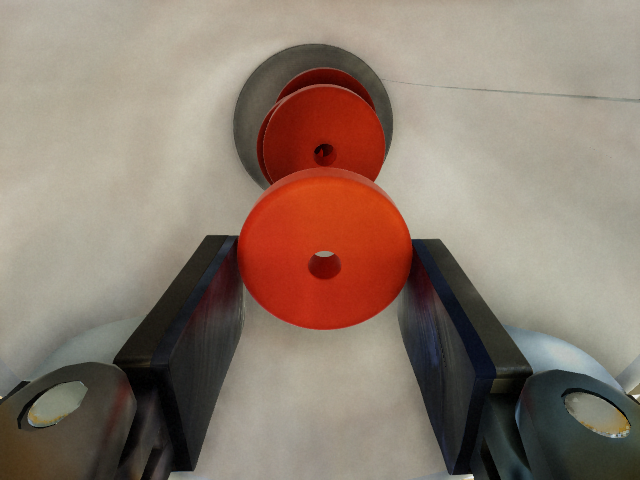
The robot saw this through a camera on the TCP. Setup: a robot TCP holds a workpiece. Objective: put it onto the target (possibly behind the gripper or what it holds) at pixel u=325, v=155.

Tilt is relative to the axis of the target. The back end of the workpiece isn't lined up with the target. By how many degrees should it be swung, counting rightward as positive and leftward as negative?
+2°
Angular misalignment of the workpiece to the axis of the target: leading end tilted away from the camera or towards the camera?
away
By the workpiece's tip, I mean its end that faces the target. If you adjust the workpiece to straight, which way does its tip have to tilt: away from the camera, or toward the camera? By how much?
Toward the camera, 5 degrees
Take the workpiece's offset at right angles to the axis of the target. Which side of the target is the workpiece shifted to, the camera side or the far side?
The far side, 10.8 mm.
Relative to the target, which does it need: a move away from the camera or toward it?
toward
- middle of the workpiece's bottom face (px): (324, 243)
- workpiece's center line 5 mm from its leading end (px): (324, 254)
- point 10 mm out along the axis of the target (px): (327, 166)
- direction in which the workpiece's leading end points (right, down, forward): [0.00, -0.45, 0.89]
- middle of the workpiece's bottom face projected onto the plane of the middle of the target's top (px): (317, 190)
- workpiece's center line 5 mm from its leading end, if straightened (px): (325, 255)
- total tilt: 6°
